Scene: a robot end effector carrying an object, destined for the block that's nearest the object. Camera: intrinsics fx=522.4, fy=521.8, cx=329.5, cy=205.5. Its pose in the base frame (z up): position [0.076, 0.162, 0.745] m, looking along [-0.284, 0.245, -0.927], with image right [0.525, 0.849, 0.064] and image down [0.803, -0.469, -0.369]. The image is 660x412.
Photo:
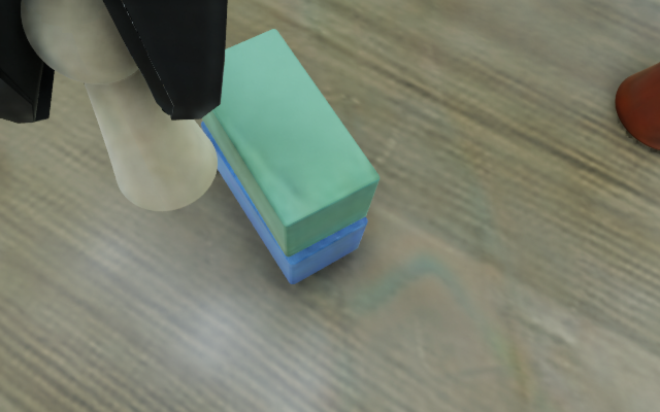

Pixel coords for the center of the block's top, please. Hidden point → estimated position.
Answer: (280, 119)
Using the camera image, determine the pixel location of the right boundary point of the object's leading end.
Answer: (217, 156)
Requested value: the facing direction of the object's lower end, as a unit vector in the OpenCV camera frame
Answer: [-0.03, 0.42, 0.91]
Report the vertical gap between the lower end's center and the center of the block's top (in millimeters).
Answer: 3.7
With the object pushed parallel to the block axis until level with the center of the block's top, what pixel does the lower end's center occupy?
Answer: (171, 173)
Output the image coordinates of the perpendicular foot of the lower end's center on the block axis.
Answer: (279, 112)
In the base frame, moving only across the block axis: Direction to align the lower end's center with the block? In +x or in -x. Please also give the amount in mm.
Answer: 0.2 mm -x
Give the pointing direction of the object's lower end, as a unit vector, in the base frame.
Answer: [0.07, 0.00, -1.00]
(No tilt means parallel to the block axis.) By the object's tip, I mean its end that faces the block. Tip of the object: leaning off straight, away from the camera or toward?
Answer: Toward
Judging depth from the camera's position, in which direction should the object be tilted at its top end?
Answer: Toward the camera's position
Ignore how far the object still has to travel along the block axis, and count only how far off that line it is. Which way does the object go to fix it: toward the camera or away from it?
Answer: Away from the camera, 8.9 mm.
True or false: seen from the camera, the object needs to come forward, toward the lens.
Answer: False
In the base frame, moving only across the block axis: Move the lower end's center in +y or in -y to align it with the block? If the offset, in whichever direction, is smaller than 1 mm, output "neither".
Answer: +y
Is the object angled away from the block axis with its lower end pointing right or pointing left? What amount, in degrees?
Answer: 1° right
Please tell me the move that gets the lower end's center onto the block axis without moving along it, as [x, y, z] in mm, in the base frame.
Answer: [-0.2, 32.7, 0.0]
